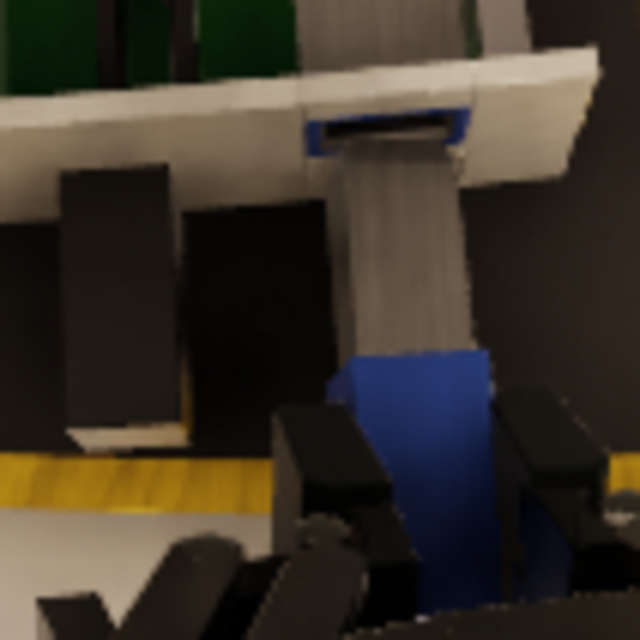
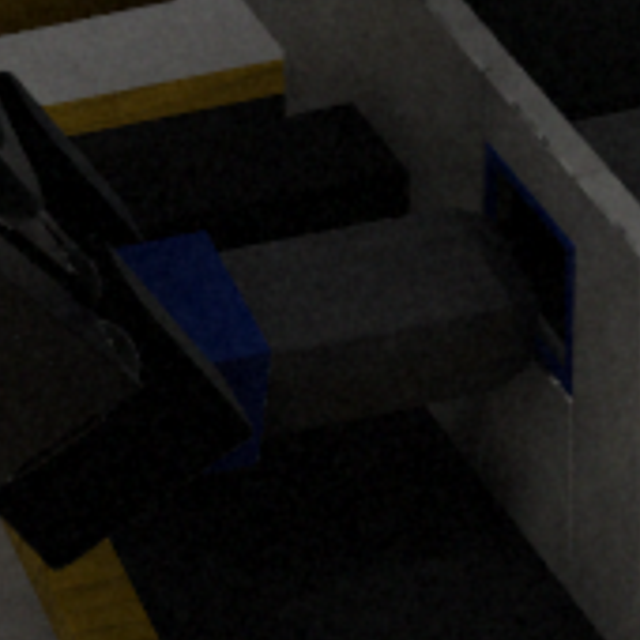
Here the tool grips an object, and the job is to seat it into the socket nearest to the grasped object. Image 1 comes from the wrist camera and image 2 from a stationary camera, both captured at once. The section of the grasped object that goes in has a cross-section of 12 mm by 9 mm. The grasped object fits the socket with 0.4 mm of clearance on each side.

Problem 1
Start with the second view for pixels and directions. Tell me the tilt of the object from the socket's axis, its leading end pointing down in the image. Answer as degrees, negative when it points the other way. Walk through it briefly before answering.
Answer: Leading end at x=511, y=290
20 mm back along its center line: x=269, y=339
If it were straight, that would be at x=269, y=345
The difference has a component of 6.1 px up in the image
At about 13.23 px/mm, that's 6.1 / 13.23 = 0.5 mm
Its rear end leans asin(0.5 / 20) = 1° that way, so its leading end points down in the image
So: +1
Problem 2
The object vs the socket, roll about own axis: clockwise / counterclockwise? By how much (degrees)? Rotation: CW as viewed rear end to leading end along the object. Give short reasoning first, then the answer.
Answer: Across its leading end, its midline runs from x=484, y=244 to x=540, y=338
Matched to the socket, that would run from x=482, y=255 to x=541, y=326
So it's rolled about 12° clockwise
So: clockwise, 12°
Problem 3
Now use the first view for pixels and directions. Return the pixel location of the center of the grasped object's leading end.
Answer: x=386, y=149
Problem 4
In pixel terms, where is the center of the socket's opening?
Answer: x=387, y=133
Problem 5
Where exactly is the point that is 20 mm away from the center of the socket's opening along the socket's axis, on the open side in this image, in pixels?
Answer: x=403, y=322
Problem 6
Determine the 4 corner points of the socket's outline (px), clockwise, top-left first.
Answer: x=321, y=124, x=454, y=112, x=449, y=141, x=323, y=152
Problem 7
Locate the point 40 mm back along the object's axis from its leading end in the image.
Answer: x=419, y=531
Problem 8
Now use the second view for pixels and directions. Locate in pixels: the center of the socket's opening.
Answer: x=527, y=268
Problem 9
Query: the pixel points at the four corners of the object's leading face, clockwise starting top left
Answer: x=490, y=205, x=546, y=299, x=533, y=376, x=478, y=282
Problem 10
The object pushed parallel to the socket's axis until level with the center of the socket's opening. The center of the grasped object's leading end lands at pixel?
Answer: x=526, y=287
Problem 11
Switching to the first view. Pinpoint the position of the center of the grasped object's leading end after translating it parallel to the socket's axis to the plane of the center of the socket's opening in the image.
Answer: x=385, y=138
